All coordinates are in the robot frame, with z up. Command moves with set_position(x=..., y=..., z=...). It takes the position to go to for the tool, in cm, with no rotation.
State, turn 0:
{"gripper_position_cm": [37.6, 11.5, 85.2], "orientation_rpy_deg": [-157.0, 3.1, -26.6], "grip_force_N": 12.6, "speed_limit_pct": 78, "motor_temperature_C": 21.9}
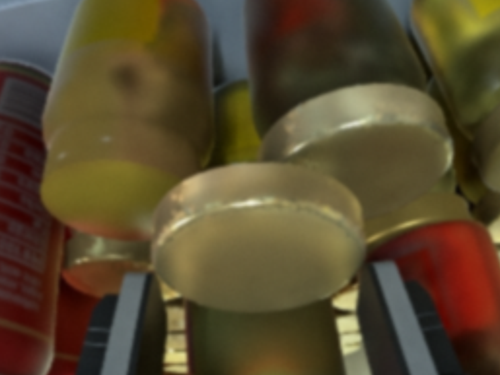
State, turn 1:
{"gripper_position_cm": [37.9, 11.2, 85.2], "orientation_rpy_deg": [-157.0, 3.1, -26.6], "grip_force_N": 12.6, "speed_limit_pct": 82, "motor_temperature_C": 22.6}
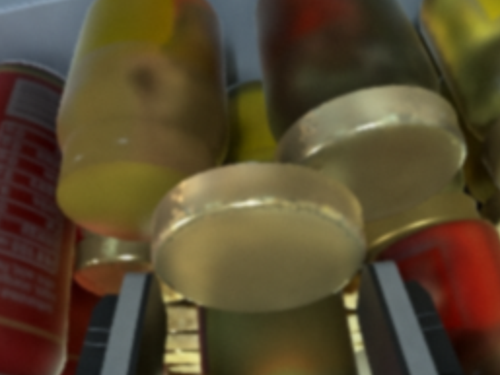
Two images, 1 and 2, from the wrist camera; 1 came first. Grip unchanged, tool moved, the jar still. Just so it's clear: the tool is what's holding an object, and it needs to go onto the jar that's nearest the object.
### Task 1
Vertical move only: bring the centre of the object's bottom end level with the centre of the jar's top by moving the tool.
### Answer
set_position(x=37.9, y=11.2, z=84.2)

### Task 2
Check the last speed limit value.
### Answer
82%

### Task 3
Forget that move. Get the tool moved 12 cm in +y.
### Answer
set_position(x=37.9, y=23.2, z=85.2)
